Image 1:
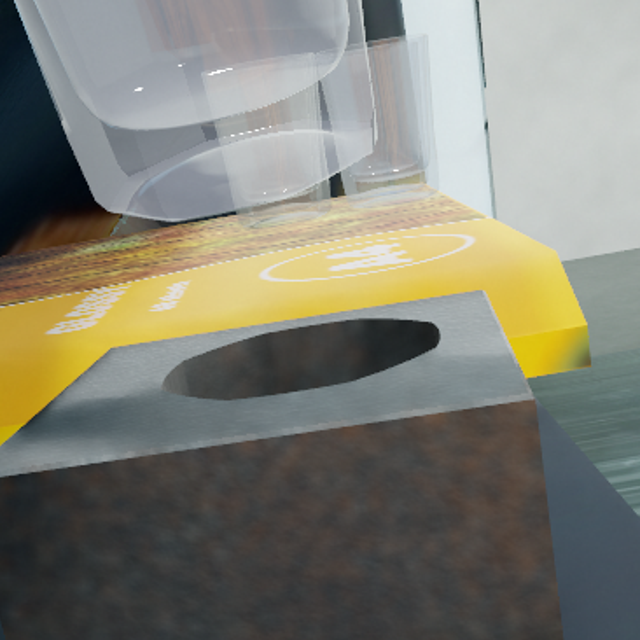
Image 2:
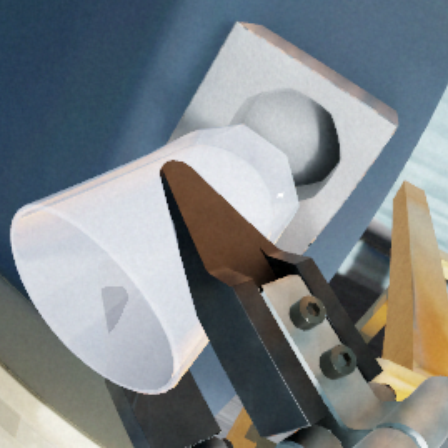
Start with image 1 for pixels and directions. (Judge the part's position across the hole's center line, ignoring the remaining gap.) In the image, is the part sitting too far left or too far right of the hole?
Left

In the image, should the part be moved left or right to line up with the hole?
Right

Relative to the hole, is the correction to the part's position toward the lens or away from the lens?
Away from the lens

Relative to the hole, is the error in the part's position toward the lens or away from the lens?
Toward the lens

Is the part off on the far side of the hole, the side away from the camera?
No

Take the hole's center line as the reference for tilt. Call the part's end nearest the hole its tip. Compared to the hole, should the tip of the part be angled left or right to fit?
Left.

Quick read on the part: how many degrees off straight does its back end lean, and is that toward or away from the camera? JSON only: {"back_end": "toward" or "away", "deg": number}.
{"back_end": "toward", "deg": 13}

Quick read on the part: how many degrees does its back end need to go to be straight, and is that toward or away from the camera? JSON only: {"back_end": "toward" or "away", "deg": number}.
{"back_end": "away", "deg": 13}

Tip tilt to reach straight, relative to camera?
13° toward the camera.
